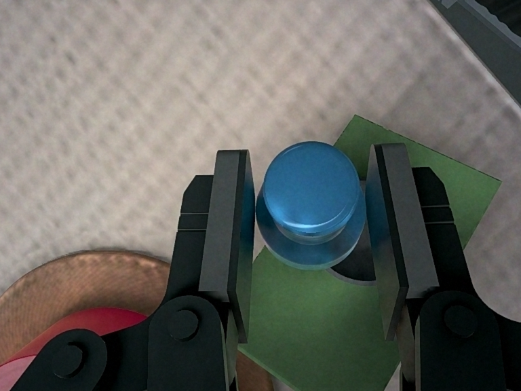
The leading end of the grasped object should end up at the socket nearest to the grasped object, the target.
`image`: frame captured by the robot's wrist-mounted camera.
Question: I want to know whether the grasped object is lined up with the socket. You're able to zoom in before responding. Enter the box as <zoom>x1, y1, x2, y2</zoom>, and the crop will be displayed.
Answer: <zoom>180, 0, 490, 310</zoom>
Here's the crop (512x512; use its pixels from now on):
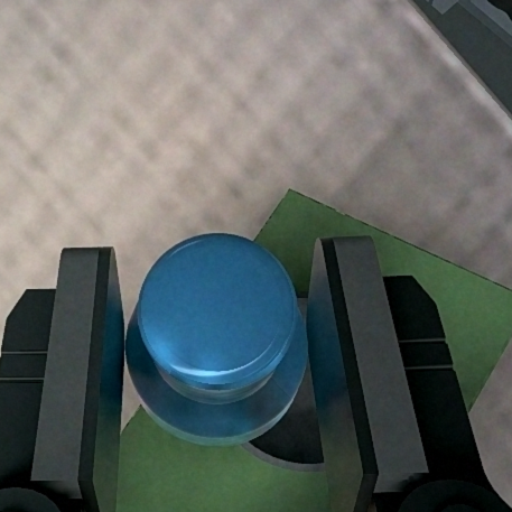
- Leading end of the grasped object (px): (215, 361)
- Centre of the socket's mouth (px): (306, 377)
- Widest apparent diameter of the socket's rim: 181 px
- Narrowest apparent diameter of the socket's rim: 165 px
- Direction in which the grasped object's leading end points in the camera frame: [0.09, 0.17, 0.98]
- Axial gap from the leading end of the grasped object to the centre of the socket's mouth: 13 mm
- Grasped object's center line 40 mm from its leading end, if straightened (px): (186, 244)
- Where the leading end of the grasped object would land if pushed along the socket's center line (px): (221, 387)

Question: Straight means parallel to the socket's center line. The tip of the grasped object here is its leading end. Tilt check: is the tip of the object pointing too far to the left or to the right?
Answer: left

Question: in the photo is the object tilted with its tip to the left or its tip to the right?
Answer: left

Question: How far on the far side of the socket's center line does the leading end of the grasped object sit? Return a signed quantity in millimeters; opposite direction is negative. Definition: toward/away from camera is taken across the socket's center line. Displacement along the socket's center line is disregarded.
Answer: 0

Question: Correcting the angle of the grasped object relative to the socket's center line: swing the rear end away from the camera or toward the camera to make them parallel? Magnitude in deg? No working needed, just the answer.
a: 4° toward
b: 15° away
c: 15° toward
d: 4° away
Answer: b
